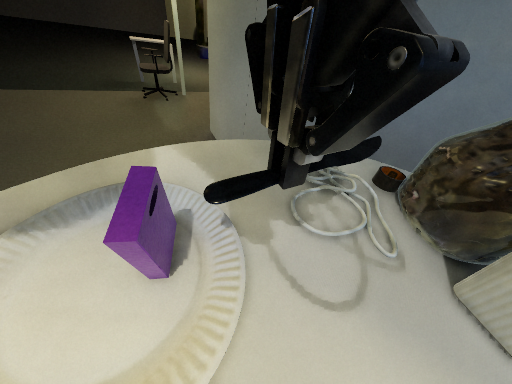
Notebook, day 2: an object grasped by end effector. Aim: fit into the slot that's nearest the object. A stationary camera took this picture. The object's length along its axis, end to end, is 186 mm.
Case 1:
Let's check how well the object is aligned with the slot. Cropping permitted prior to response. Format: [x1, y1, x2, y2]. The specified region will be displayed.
[120, 110, 310, 300]
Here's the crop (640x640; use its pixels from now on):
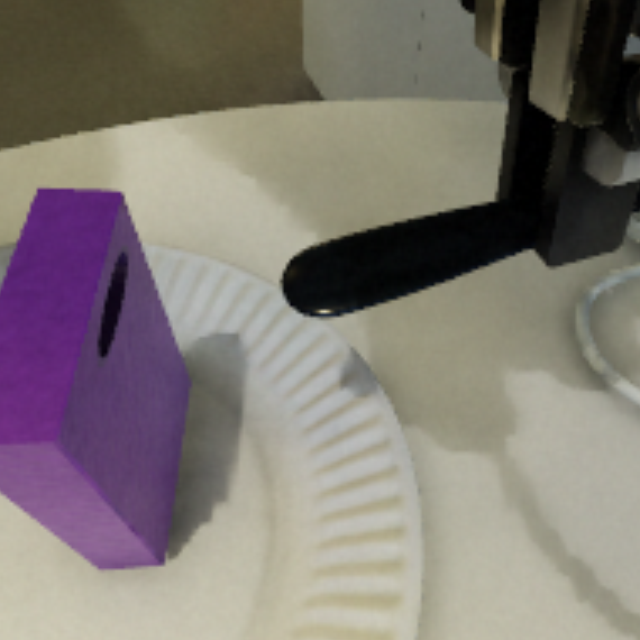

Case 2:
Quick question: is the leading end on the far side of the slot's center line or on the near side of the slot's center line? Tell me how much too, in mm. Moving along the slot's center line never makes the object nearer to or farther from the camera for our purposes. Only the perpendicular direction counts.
1.0 mm to the far side

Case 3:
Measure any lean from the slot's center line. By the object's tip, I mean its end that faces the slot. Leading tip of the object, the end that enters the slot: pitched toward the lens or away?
Toward the lens

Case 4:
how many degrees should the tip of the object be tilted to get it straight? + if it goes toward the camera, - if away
-6°

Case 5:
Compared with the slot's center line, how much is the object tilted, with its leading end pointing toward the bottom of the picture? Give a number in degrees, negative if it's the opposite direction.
18

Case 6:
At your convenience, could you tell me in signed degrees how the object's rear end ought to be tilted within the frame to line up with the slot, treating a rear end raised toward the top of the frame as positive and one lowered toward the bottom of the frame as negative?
-18°

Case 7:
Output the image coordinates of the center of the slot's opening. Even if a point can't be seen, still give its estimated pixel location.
[114, 302]

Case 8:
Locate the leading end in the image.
[282, 293]

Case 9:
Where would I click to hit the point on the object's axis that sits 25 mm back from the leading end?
[392, 260]

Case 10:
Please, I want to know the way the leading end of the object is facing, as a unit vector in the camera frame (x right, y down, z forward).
[-0.91, 0.29, -0.29]

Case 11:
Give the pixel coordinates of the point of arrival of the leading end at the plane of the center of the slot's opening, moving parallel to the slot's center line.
[115, 292]
